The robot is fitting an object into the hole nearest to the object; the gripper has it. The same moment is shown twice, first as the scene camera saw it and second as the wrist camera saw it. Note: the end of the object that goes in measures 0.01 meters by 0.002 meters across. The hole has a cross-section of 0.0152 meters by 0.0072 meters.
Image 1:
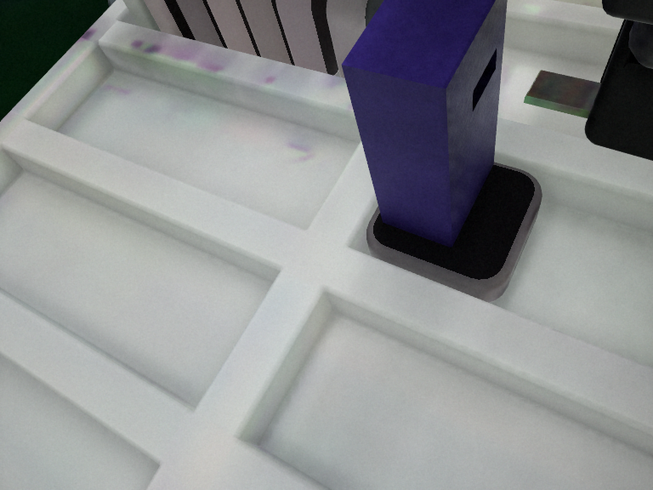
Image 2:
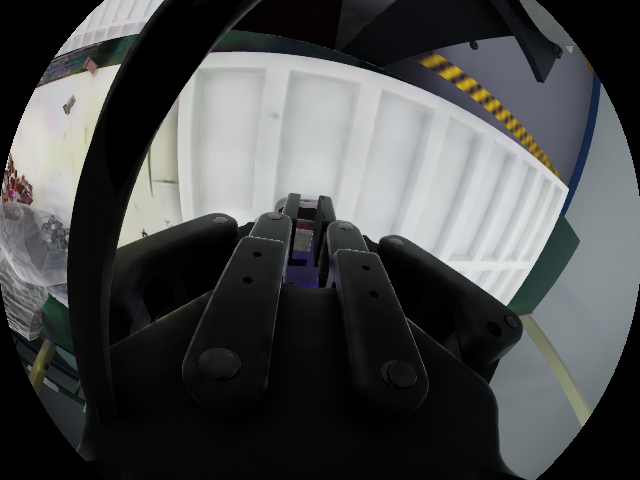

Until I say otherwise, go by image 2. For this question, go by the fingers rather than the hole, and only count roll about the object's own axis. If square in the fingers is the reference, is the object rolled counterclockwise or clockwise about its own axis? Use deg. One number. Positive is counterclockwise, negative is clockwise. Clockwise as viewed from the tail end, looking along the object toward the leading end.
1

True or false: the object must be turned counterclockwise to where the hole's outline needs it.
True

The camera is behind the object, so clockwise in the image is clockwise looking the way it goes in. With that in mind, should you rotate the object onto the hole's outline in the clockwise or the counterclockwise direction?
Rotate it in the counterclockwise direction.

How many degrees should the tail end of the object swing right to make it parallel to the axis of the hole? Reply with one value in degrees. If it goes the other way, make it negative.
-1

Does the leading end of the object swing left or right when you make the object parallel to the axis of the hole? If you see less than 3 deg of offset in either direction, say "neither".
neither

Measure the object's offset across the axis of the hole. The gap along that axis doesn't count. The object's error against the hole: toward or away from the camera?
Toward

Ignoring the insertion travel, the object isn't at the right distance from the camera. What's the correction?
Move it farther from the camera.

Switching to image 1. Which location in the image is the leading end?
[532, 85]

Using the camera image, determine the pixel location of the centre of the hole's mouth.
[484, 79]

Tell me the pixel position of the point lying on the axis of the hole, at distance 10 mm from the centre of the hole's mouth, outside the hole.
[525, 88]

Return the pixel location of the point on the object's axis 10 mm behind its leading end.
[576, 96]

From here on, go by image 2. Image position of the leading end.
[301, 250]

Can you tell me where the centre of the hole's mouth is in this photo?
[296, 262]

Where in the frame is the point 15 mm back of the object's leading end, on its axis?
[304, 228]

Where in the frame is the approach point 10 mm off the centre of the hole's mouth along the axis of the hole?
[298, 249]

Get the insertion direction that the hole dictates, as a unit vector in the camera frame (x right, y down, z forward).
[-0.17, 0.84, 0.51]

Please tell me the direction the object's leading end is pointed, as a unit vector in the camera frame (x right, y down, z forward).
[-0.19, 0.84, 0.51]

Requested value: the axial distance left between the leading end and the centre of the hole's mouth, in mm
12

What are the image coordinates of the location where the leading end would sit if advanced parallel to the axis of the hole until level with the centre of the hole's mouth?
[298, 265]

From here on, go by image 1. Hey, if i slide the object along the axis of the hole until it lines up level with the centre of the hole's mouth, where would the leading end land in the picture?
[483, 75]
